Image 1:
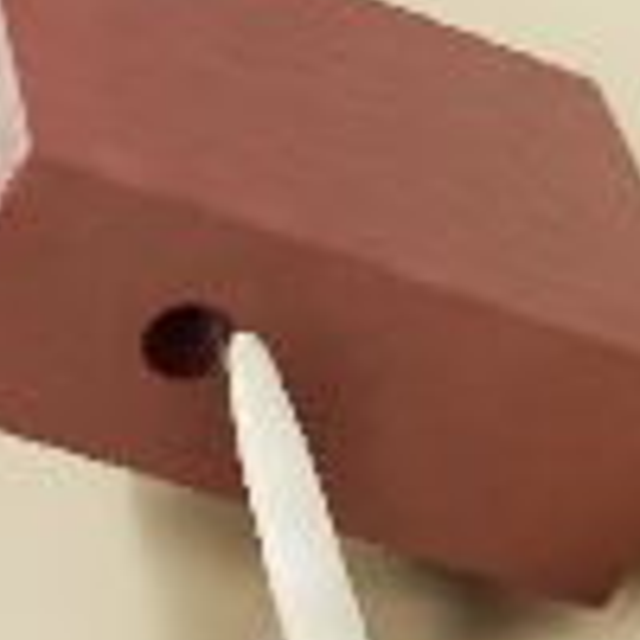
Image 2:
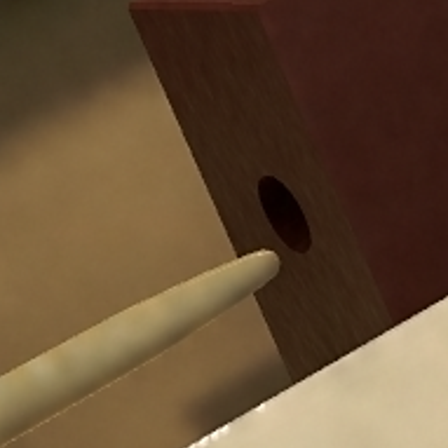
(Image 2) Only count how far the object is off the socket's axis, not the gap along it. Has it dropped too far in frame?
Yes

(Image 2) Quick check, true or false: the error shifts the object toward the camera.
True
